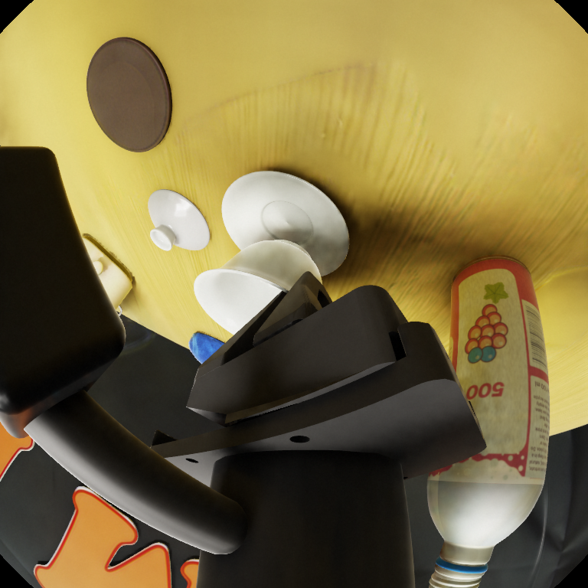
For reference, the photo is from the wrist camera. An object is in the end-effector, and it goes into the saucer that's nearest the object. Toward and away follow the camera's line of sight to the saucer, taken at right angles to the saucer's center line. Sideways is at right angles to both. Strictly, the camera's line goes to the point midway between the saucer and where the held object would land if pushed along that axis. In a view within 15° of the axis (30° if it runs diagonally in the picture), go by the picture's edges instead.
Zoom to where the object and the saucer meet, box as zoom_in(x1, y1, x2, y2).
zoom_in(130, 110, 380, 360)
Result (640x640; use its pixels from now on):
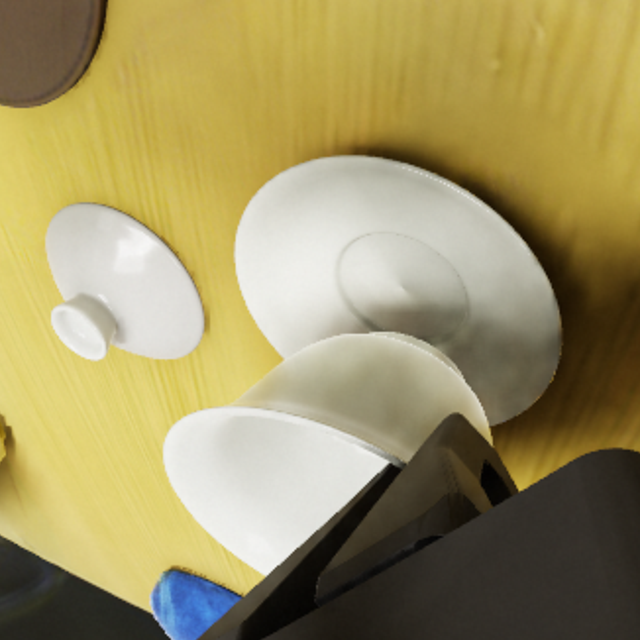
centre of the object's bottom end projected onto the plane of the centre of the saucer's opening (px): [412, 367]
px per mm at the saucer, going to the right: 3.8
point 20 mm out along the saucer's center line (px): [355, 366]
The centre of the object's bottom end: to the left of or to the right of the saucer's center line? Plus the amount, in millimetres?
right, 13 mm
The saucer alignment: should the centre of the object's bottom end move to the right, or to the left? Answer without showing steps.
left
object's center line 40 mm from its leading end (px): [347, 498]
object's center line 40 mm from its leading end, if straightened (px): [344, 497]
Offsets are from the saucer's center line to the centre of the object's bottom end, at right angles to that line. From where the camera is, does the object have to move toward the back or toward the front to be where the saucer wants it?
front
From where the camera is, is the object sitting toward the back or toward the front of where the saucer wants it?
back
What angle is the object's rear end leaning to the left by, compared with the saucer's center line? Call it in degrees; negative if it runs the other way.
-1
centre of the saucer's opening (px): [386, 314]
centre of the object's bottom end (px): [405, 381]
